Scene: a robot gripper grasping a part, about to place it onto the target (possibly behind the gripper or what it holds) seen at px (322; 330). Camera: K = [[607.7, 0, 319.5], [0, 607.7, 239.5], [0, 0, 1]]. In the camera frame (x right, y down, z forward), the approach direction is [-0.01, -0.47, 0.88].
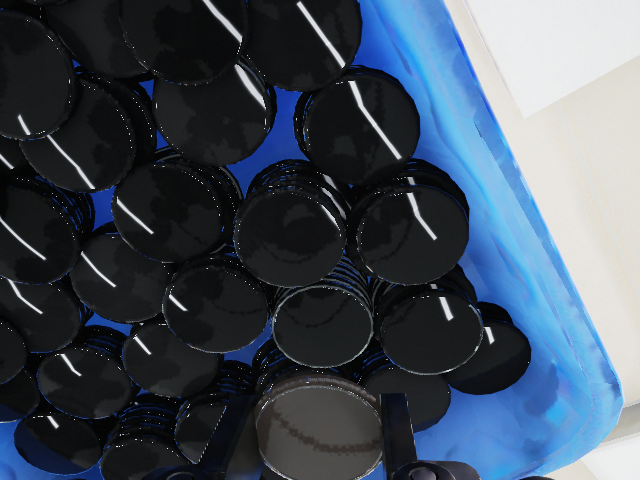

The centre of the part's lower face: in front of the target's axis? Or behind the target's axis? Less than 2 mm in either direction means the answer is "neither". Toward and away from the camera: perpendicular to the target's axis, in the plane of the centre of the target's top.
In front
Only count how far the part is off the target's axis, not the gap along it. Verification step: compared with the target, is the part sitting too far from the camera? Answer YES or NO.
NO
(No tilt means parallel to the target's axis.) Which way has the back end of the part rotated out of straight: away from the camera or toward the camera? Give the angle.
Toward the camera, 1.6°
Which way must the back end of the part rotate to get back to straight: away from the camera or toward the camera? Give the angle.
Away from the camera, 1.6°
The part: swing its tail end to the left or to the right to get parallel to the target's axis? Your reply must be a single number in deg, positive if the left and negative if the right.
-4.2
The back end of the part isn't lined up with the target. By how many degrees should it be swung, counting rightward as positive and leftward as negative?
+4.2°
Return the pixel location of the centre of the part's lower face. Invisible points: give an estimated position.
(320, 428)
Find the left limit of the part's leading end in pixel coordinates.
(251, 426)
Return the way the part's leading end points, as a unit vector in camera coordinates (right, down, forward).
[0.07, -0.44, 0.89]
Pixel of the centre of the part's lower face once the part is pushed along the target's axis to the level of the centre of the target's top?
(318, 308)
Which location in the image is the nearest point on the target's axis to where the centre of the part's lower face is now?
(325, 454)
